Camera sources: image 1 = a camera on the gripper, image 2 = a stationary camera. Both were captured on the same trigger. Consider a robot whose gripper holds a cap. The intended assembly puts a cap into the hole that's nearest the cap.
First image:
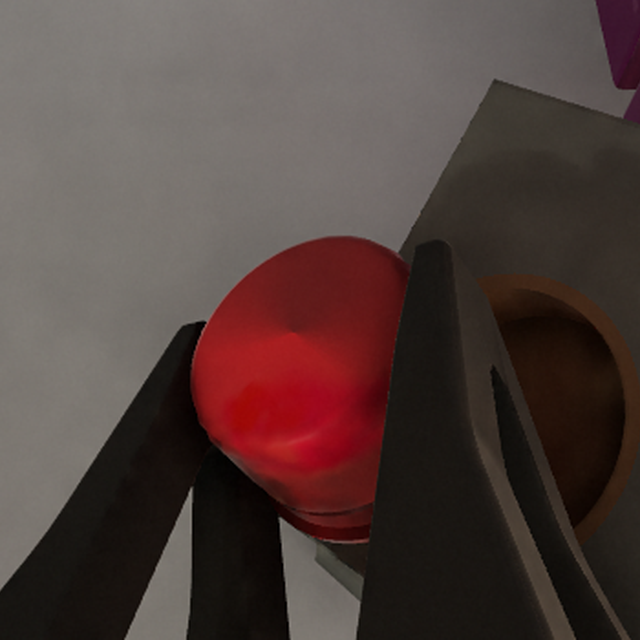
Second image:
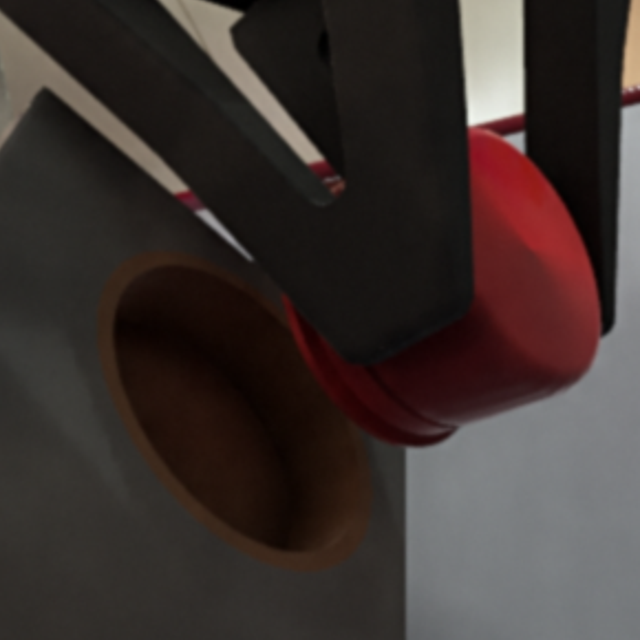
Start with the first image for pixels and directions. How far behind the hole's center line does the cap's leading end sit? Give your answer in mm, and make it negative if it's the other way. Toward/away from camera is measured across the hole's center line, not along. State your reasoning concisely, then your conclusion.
The first image: leading end at (377, 423), hole at (488, 421)
The second image: leading end at (376, 313), hole at (245, 400)
Let g be the gap along the axis, d the offset away from the first image's camera, and s the offset downward in the first image
s ≈ 6.6 mm
In the first image it looks 12.2 mm out along the axis: 0.5 g + 0.87 d - 0.04 s = 12.2
In the second image it looks 18.2 mm out along the axis: 0.84 g + 0.26 d + 0.47 s = 18.2
Solving: g = 16.5 mm, d = 4.9 mm
=> 4.9

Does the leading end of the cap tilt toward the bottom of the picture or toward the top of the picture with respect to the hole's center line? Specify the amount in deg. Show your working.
Leading end at (377, 423)
20 mm back along its center line: (298, 338)
If it were straight, that would be at (283, 380)
The difference has a component of 44.6 px toward the top of the picture
At about 8.99 px/mm, that's 44.6 / 8.99 = 5.0 mm
Its rear end leans asin(5.0 / 20) = 14° that way, so its leading end points toward the bottom of the picture
=> 14° down
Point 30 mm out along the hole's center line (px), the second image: (440, 252)
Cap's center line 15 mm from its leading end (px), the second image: (482, 265)
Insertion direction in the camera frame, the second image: [-0.67, 0.55, 0.50]
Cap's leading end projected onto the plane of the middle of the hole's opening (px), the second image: (279, 386)
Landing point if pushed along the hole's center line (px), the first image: (439, 451)

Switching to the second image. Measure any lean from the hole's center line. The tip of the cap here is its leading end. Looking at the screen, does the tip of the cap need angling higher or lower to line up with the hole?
Lower

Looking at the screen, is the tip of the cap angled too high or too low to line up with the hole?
Too high
